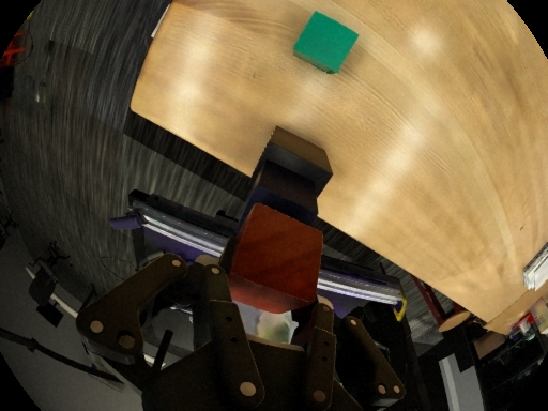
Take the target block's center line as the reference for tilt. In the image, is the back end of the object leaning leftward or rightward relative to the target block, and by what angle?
Leftward, 5.8°
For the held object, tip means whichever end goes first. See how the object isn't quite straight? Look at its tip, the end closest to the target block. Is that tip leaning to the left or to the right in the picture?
Right
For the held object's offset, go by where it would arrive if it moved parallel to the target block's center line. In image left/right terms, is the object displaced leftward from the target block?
No
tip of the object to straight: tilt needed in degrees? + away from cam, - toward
+14.8°
